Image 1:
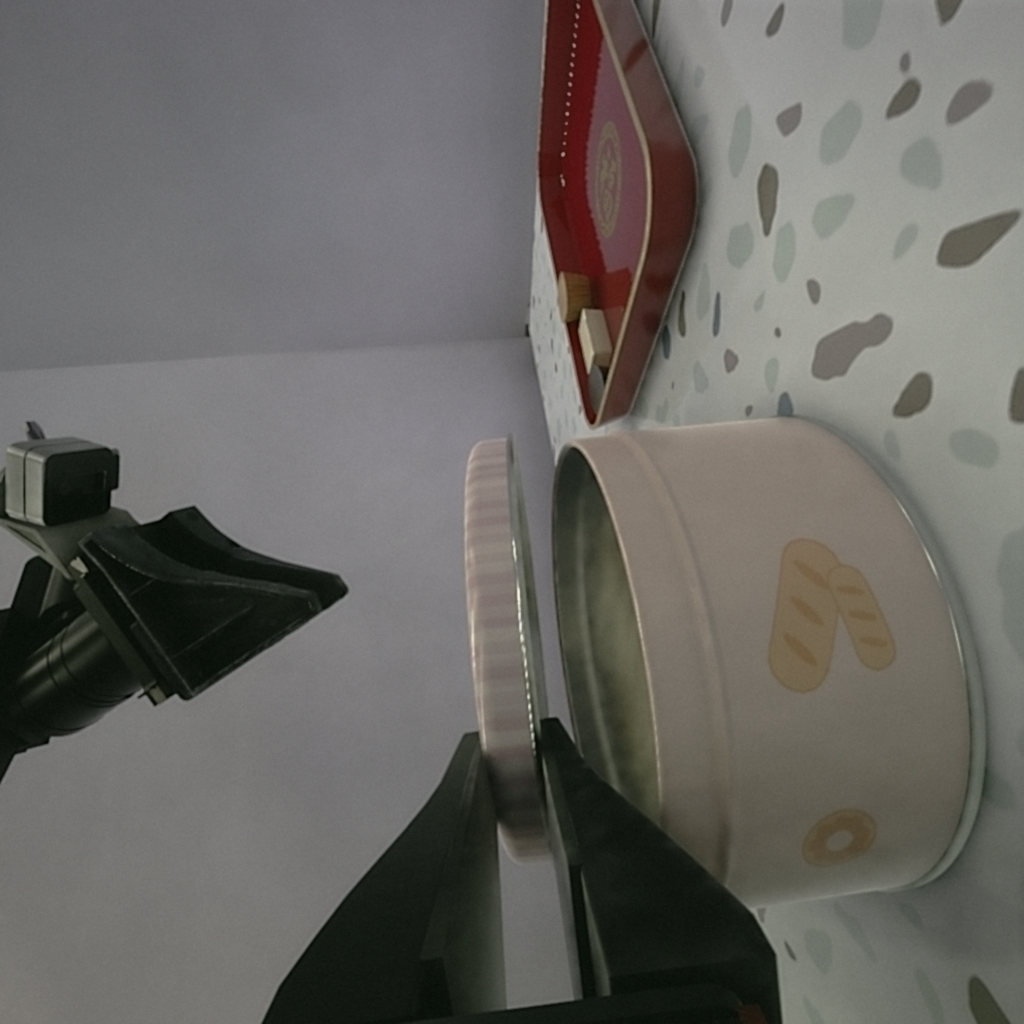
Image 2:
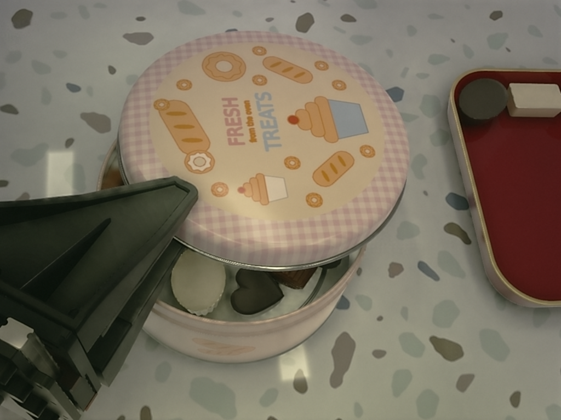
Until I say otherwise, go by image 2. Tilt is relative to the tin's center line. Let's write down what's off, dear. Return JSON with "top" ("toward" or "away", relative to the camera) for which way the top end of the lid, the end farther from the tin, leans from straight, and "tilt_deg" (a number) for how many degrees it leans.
{"top": "away", "tilt_deg": 7}

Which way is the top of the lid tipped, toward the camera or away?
away

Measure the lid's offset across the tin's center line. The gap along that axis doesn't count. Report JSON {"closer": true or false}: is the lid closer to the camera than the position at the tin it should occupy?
{"closer": false}

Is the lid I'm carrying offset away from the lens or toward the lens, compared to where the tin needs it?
It's offset away from the lens.

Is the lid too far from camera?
Yes

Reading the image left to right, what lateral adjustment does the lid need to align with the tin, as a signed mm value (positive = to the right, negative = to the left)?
-10.4 mm
